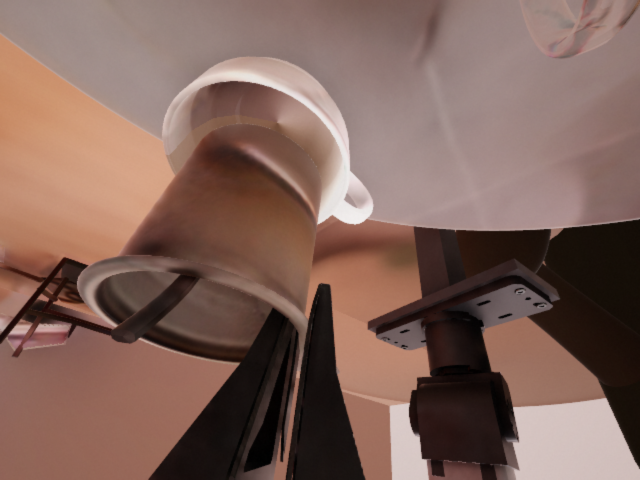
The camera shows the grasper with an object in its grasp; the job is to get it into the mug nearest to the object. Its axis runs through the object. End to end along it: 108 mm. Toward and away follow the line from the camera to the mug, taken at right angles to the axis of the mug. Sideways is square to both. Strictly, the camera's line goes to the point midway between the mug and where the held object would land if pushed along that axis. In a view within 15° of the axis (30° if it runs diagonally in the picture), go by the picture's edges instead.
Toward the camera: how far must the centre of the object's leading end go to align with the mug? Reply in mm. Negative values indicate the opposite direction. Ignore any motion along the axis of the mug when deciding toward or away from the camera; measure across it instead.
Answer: 4
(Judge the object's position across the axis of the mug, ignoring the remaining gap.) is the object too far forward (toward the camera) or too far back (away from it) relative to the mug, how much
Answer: too far back, 4 mm
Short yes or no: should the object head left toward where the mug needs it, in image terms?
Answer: Yes
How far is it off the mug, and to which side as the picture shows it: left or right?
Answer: 3 mm to the right
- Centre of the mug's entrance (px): (257, 173)
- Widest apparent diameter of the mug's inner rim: 188 px
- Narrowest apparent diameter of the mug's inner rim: 137 px
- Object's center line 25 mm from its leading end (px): (246, 215)
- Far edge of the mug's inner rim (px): (238, 224)
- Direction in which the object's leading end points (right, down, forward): [0.11, -0.76, 0.64]
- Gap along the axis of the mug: 4 mm
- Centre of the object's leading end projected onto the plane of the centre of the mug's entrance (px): (260, 179)
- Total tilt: 1°
